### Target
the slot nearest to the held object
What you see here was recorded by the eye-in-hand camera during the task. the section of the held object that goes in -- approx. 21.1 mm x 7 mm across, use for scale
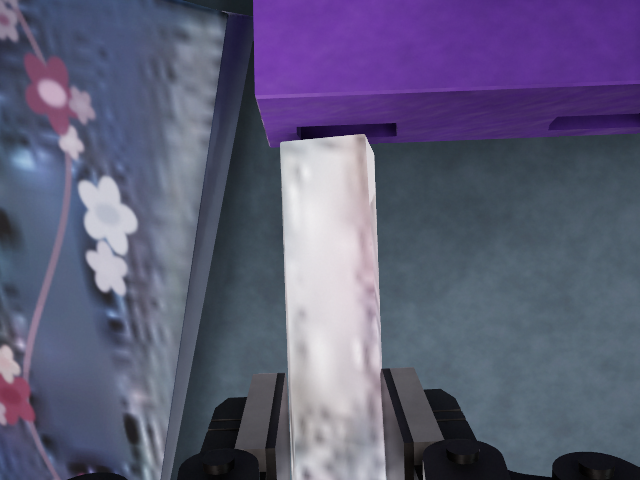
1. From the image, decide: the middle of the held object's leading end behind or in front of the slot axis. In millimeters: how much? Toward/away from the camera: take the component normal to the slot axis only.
In front, 0.7 mm

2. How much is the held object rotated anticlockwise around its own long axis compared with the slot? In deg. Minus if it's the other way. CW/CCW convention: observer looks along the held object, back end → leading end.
8

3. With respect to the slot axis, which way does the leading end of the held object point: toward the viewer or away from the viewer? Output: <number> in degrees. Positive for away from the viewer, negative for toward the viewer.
1

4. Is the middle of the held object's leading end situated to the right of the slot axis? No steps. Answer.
No

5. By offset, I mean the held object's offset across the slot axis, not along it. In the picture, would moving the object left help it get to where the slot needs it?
No

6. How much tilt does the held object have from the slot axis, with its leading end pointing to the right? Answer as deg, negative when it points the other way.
0

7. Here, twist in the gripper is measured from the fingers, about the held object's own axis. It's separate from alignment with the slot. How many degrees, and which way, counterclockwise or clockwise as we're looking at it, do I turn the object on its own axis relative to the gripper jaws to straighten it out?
9 degrees clockwise

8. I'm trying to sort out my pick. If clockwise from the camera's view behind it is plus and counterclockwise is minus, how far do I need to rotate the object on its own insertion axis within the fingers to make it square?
9°
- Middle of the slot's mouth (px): (347, 131)
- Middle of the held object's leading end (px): (326, 142)
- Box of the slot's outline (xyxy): [296, 123, 397, 139]
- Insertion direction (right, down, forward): [-0.03, -0.98, 0.18]
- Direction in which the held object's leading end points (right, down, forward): [-0.03, -0.98, 0.20]
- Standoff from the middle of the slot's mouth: 2.5 mm
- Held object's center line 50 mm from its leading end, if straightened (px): (334, 360)
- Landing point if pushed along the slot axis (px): (325, 131)
